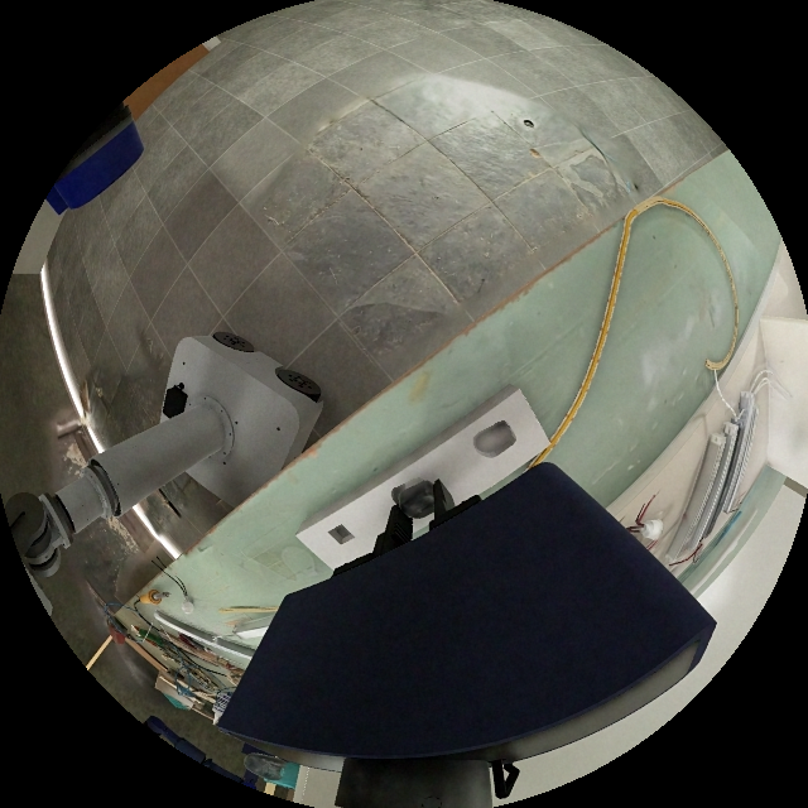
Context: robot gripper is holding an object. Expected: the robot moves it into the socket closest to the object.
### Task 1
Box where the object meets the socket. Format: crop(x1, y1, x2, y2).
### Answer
crop(350, 430, 480, 560)
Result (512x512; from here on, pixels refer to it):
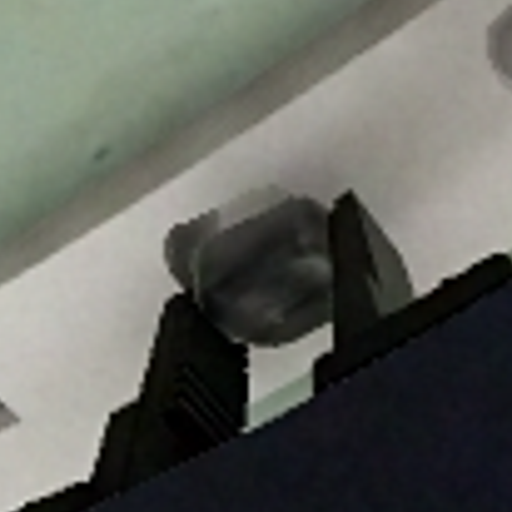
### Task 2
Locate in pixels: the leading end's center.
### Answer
(271, 250)
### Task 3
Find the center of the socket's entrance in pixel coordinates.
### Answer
(244, 251)
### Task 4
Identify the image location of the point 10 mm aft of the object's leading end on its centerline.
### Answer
(277, 286)
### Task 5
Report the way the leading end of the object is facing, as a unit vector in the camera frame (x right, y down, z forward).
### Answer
[-0.07, -0.34, 0.94]
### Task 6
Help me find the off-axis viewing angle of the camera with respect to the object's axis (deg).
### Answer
39
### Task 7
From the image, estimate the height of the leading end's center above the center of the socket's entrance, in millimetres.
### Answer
4.6
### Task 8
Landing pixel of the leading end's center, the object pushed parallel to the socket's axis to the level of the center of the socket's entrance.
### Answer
(270, 237)
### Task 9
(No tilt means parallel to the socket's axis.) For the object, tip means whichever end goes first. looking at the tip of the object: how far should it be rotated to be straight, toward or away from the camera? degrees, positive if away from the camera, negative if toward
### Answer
+6°
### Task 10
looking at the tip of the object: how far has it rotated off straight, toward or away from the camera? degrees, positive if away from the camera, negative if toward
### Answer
-6°
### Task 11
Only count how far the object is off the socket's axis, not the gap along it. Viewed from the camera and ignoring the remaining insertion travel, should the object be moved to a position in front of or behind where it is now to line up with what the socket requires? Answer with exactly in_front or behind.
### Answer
behind
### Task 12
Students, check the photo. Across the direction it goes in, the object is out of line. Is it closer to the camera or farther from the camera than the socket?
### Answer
Closer
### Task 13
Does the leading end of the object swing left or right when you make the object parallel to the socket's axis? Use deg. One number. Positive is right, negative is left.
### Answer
5
